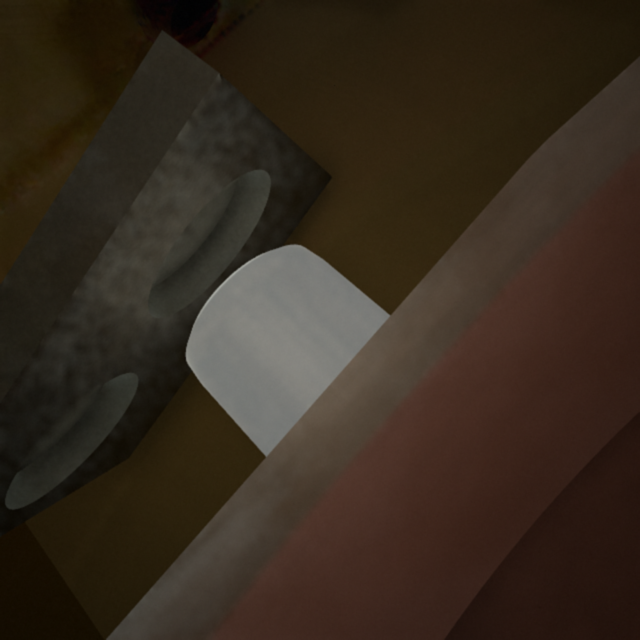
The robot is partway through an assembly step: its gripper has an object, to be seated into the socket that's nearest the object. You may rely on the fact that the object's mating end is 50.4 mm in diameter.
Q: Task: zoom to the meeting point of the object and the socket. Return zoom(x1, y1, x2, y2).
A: zoom(20, 60, 380, 420)
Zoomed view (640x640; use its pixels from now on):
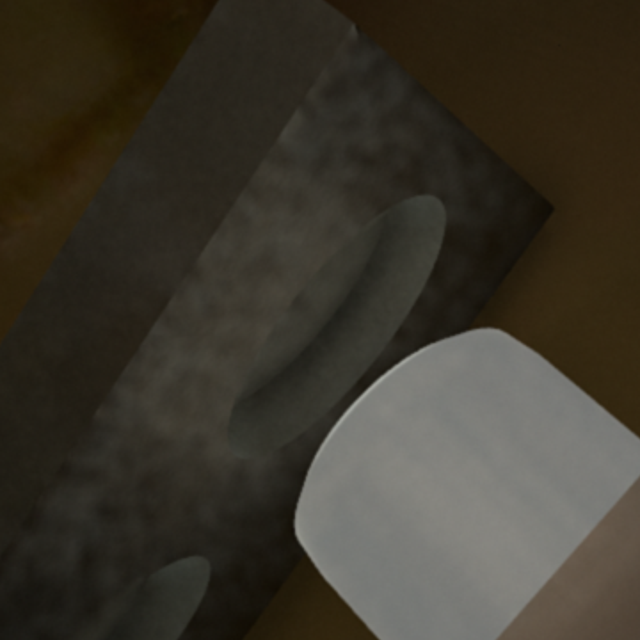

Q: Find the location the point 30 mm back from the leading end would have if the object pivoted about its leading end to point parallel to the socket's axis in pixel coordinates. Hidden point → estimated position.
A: (539, 543)

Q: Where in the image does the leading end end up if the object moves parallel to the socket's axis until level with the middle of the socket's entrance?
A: (329, 376)

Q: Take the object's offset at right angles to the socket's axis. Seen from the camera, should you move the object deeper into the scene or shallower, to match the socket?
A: Shallower

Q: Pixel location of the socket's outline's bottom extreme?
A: (240, 458)

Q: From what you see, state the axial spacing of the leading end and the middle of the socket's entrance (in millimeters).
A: 15 mm

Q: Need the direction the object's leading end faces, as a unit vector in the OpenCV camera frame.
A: [-0.70, -0.65, 0.30]

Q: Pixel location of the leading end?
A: (399, 432)

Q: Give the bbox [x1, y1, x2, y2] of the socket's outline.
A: [228, 194, 445, 459]

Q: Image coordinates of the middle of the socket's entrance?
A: (342, 331)

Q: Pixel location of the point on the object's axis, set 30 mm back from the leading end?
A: (524, 553)

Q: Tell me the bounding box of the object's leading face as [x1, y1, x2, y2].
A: [293, 327, 494, 530]

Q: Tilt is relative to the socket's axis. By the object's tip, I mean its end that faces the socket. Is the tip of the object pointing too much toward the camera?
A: No

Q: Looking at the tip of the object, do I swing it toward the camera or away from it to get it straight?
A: Toward

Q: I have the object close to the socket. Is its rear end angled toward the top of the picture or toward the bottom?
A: Bottom

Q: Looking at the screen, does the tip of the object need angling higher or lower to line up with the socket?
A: Lower
